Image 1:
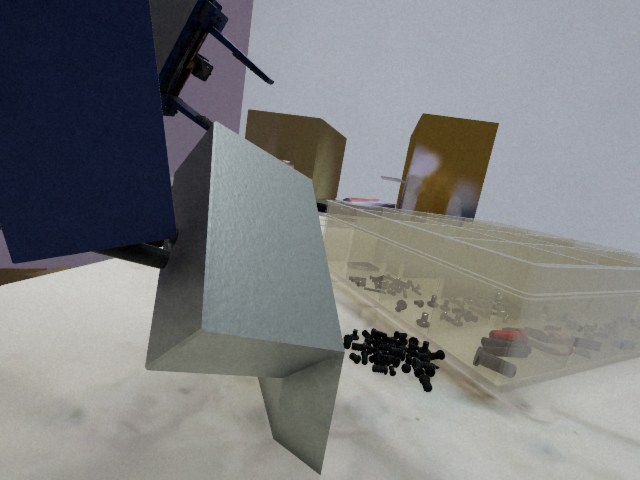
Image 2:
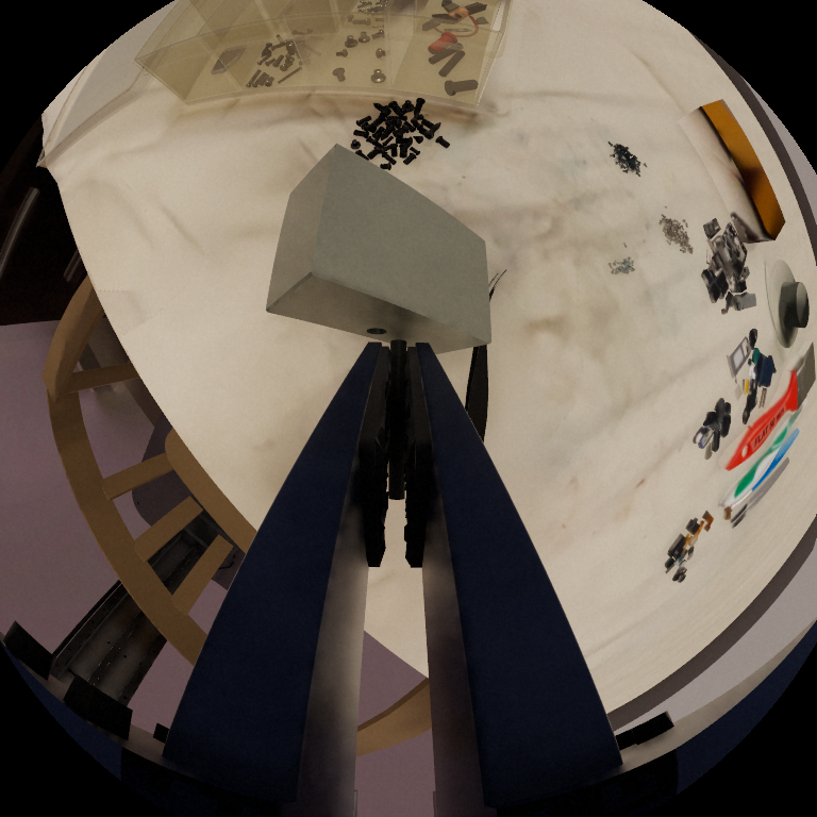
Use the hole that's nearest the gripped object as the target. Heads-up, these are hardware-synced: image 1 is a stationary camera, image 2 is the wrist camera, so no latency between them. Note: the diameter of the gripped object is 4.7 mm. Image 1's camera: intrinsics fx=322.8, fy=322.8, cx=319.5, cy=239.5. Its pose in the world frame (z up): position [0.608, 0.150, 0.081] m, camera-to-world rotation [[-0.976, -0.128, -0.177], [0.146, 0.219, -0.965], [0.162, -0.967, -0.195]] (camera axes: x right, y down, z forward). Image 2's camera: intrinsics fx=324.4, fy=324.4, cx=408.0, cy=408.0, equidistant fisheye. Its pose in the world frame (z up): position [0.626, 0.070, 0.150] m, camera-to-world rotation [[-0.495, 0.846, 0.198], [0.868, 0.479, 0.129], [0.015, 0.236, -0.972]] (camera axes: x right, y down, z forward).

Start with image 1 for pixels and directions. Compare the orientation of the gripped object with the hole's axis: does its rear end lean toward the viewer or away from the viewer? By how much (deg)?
toward, 1 degree
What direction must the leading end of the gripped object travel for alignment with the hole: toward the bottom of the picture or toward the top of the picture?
up
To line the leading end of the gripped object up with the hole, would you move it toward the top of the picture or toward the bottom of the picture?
up
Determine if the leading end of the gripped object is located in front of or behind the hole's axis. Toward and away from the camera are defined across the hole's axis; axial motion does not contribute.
in front
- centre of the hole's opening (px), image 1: (173,238)
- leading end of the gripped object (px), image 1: (165,259)
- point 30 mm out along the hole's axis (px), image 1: (25,190)
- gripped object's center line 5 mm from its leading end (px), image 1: (143,254)
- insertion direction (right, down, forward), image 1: [0.70, 0.32, 0.64]
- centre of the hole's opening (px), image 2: (376,331)
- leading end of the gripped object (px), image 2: (398,341)
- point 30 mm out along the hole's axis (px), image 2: (372,439)
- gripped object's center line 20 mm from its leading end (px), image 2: (397,410)
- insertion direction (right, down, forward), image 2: [0.02, -1.00, 0.09]
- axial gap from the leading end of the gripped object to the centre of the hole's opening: 1.7 mm
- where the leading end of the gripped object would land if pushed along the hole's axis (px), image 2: (398,336)
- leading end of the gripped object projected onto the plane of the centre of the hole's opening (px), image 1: (171,261)
